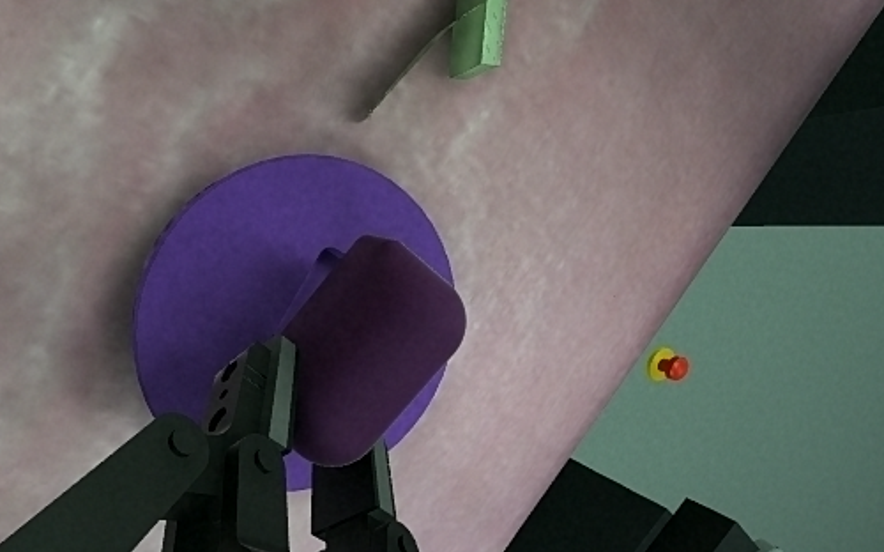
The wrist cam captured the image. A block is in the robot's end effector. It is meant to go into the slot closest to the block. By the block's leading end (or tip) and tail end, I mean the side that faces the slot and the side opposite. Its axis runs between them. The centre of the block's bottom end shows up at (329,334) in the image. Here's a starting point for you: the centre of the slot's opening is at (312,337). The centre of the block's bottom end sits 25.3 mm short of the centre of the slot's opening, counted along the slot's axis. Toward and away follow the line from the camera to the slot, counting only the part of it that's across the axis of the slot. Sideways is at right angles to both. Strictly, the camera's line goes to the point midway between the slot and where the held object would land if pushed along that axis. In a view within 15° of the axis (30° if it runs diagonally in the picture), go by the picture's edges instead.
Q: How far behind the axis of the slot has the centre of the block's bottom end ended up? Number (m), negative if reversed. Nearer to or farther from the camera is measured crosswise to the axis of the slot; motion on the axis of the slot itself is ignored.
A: -0.007
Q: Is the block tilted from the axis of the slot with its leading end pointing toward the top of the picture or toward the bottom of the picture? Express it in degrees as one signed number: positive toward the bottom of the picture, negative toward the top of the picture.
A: -5
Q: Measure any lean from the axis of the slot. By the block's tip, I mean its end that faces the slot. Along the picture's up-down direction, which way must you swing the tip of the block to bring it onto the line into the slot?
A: Downward
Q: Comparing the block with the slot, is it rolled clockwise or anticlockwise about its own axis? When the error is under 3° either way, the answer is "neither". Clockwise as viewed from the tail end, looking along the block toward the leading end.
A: clockwise
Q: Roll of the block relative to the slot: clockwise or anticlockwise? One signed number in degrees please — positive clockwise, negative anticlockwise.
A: 8
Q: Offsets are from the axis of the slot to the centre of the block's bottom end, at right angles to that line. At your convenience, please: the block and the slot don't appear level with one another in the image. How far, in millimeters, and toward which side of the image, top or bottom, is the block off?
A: Toward the top, 4 mm
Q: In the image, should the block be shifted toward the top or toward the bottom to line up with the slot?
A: Toward the bottom
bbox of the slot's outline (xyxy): [237, 241, 384, 425]
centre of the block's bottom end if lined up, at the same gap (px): (341,354)
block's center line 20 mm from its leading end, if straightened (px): (358,350)
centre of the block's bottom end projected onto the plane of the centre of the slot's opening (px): (302,319)
